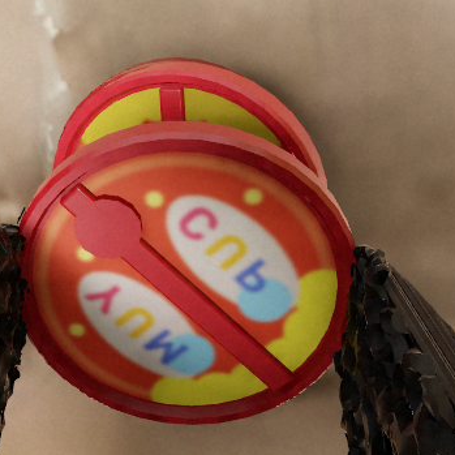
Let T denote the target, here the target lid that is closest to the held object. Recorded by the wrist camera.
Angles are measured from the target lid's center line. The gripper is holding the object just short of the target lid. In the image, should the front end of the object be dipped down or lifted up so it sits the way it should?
down
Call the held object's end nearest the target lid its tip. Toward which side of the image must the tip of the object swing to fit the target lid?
Right
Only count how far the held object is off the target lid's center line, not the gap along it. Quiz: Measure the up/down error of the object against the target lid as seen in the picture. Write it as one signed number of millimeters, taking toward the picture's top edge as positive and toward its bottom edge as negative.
-1.1 mm
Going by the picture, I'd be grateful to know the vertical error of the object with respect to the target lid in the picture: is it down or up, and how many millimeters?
Down, 1.1 mm
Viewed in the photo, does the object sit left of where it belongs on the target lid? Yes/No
No
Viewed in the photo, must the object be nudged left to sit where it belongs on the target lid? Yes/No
Yes
